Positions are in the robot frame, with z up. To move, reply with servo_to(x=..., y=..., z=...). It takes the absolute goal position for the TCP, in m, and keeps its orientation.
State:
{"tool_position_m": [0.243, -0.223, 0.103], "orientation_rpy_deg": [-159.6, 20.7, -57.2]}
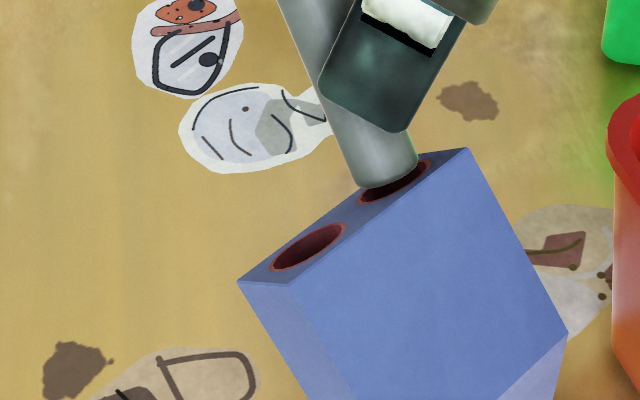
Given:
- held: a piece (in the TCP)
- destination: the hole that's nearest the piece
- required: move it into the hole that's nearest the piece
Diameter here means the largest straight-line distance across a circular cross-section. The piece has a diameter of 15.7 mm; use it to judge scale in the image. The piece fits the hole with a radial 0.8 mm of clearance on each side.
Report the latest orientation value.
[-159.6, 20.7, -57.2]
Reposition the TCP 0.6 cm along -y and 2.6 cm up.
servo_to(x=0.243, y=-0.229, z=0.129)
